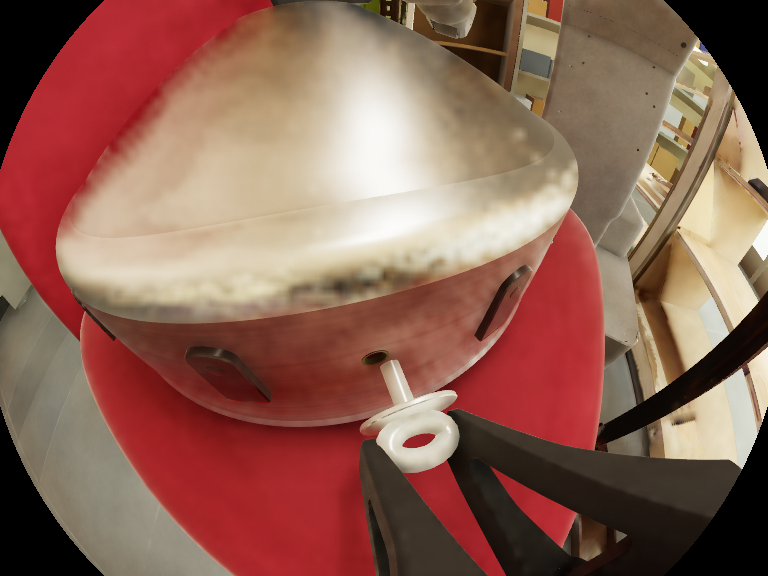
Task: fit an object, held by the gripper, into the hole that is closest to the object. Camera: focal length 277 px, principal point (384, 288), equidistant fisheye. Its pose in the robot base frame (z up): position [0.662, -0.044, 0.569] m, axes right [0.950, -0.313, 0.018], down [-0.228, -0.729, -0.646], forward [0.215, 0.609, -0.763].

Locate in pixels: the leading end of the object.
(389, 364)
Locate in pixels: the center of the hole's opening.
(375, 358)
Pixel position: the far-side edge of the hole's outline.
(377, 362)
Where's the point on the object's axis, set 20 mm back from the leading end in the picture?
(414, 429)
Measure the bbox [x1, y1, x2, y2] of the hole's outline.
[364, 352, 386, 364]
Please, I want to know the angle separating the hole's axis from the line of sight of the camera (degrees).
66
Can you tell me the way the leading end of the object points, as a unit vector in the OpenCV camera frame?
[-0.33, -0.73, 0.60]
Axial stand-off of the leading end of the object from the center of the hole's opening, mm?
1.5 mm
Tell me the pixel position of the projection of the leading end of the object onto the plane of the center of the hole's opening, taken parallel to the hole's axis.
(387, 360)
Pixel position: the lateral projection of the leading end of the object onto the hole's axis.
(377, 363)
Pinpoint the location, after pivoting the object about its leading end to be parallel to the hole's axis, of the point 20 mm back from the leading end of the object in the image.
(414, 429)
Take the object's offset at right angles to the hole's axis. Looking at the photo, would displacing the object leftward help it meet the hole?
Yes
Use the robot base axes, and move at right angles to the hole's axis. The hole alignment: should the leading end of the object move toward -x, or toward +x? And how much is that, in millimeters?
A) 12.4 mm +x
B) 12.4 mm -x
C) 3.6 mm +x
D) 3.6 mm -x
D
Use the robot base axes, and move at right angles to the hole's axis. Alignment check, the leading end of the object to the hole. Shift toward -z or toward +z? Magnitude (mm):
3.3 mm +z
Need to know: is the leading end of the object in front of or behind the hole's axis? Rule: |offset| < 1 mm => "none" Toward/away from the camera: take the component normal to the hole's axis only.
Behind
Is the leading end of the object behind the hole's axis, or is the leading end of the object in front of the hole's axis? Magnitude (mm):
3.8 mm behind
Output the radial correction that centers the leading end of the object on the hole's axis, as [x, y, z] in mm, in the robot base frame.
[-3.6, 0.0, 3.3]
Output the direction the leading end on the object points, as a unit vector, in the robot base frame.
[-0.01, 1.00, 0.01]
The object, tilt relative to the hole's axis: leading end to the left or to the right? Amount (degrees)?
1° left
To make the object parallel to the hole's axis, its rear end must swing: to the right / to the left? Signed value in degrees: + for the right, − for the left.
-1
